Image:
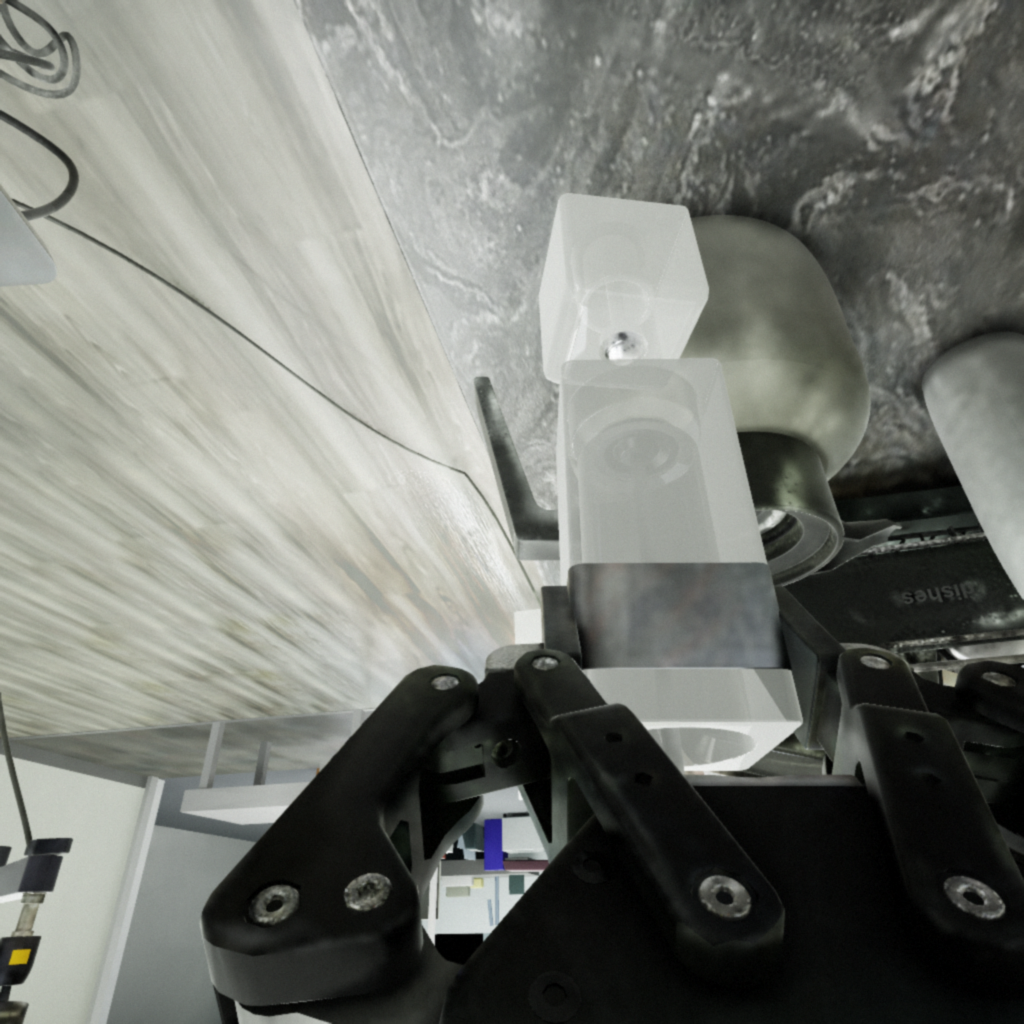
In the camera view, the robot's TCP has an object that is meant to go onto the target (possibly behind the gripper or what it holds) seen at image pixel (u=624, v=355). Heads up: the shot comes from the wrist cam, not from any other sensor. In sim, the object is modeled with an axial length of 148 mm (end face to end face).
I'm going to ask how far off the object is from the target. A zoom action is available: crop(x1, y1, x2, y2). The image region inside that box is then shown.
crop(540, 280, 780, 520)
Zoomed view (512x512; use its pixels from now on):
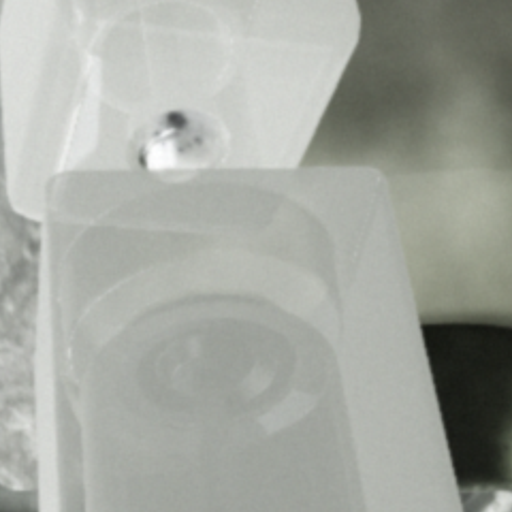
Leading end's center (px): [194, 280]
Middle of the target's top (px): [179, 162]
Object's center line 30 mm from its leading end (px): [214, 444]
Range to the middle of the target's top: 23.0 cm
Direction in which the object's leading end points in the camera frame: [0.01, -0.84, 0.55]
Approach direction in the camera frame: [-0.02, -0.85, 0.53]
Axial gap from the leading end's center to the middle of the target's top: 22 mm
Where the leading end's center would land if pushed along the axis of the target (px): [178, 172]
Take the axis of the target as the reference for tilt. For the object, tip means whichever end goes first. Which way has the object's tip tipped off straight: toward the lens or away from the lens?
Away from the lens, by 2°.
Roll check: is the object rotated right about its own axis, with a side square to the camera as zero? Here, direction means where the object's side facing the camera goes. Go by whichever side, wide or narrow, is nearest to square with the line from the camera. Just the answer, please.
Yes
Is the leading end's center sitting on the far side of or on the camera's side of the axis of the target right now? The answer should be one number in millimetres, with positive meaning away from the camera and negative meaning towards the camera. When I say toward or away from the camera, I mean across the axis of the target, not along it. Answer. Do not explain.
2
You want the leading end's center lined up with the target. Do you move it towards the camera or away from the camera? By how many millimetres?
Towards, 2 mm
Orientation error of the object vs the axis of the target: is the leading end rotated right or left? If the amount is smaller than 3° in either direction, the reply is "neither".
neither
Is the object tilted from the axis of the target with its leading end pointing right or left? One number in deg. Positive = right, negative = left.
1
